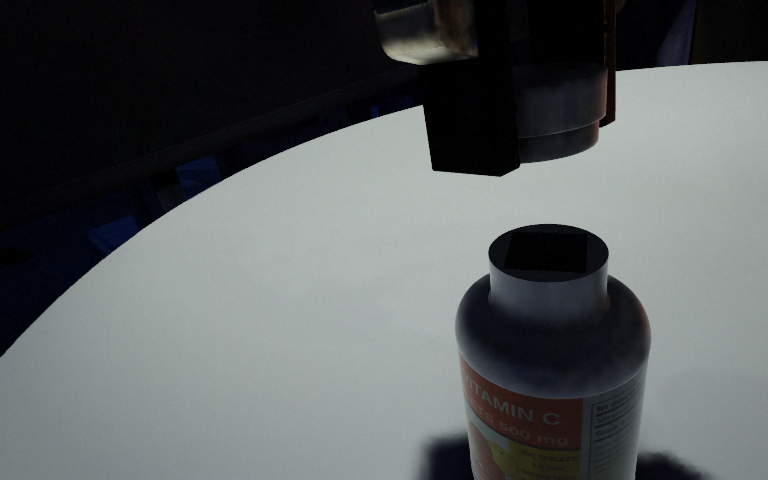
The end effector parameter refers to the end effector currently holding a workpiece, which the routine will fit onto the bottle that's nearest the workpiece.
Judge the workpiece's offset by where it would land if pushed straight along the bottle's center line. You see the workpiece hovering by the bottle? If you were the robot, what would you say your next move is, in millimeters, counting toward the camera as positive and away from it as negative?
+5 mm

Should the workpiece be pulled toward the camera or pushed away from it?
pulled

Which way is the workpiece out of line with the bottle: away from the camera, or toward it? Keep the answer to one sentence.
It is out of line away from the camera.

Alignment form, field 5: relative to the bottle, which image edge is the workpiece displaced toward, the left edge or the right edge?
Left edge

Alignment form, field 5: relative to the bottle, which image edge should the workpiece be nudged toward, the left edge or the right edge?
Right edge

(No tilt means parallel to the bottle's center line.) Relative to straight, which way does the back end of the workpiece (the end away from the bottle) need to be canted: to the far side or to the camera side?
Camera side

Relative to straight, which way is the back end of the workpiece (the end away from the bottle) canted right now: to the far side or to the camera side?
Far side

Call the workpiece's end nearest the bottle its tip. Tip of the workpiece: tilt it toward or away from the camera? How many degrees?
Away, 3°
